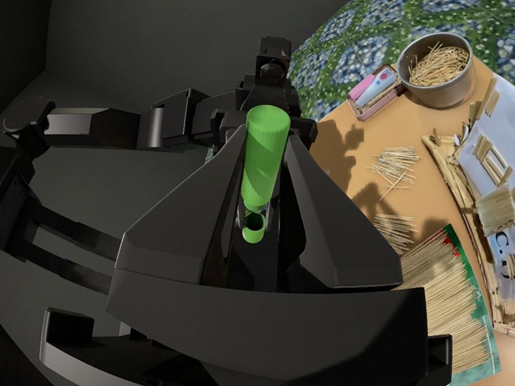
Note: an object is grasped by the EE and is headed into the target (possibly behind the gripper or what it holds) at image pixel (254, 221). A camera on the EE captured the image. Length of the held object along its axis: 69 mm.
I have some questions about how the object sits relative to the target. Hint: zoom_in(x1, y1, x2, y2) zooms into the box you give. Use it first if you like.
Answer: zoom_in(210, 130, 350, 270)
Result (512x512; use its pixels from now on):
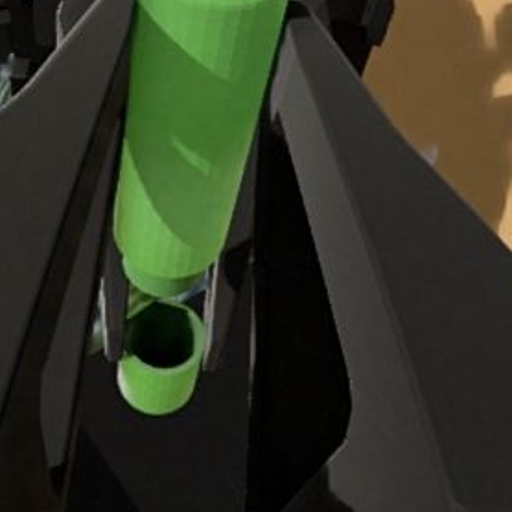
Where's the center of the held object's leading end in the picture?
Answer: (164, 261)
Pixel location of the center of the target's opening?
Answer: (163, 336)
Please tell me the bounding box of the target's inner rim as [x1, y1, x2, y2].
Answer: [127, 304, 198, 369]
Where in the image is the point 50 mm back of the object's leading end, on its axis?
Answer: (197, 60)
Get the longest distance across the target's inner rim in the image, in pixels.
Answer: 72 px
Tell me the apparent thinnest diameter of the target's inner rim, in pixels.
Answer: 63 px
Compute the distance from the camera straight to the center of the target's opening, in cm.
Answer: 18.6 cm
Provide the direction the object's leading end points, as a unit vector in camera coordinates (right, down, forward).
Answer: [-0.10, 0.56, 0.82]
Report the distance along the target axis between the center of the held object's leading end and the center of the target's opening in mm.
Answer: 39.6 mm
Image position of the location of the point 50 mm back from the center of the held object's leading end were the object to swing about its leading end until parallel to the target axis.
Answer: (193, 61)
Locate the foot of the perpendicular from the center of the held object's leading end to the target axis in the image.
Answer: (179, 239)
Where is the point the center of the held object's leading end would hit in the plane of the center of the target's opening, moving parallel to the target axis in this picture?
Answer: (150, 355)
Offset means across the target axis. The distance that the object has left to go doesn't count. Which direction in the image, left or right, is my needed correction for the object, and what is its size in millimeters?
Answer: Right, 2.1 mm
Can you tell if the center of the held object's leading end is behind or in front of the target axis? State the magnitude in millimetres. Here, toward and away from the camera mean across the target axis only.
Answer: In front, 5.3 mm
